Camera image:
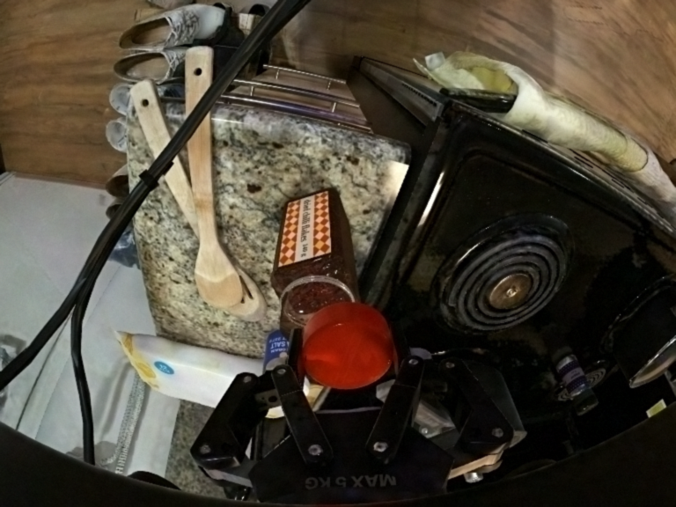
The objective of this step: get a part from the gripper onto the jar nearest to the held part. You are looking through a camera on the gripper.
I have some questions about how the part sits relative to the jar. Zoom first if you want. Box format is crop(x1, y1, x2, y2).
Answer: crop(200, 210, 460, 470)
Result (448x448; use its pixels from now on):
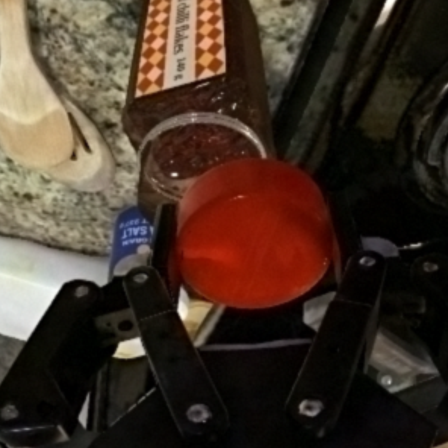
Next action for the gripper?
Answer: Tilt the part's tail end 16° away from the camera, pivoting on its leading end. Move the part 19.2 mm left. Then push it straight on.
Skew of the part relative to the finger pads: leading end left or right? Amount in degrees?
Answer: Left, 1°
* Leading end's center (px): (252, 219)
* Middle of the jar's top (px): (201, 204)
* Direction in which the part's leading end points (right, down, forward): [-0.02, -0.37, 0.93]
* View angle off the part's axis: 37°
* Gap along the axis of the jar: 8.2 mm
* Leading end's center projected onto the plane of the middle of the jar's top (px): (250, 202)
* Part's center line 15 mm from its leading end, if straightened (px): (254, 252)
